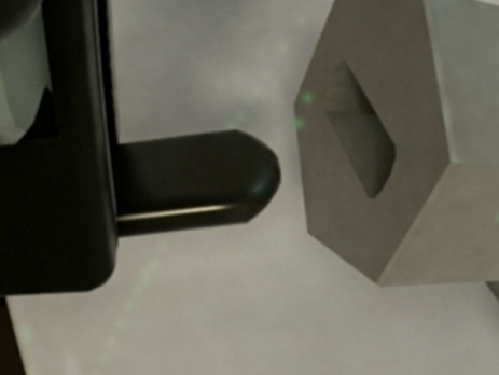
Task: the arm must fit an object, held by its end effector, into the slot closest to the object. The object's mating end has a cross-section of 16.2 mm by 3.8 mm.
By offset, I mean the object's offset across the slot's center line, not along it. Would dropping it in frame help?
No
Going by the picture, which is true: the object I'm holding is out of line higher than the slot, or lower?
lower
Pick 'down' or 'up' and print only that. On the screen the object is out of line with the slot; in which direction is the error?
down
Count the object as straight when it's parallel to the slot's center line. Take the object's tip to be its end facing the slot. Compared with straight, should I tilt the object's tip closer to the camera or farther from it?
Farther from the camera.
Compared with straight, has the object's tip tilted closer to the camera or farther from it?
Closer to the camera.
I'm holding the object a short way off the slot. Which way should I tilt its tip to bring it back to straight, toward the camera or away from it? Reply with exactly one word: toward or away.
away
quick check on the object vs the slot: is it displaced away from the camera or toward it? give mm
toward the camera, 7.1 mm
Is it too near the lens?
Yes
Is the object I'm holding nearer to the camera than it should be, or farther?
It's nearer than it should be.
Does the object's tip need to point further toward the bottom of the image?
Yes
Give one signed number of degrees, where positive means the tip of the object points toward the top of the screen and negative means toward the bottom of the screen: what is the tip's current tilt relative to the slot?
6.9
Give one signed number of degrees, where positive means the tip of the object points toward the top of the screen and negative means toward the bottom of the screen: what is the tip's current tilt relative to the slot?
6.9
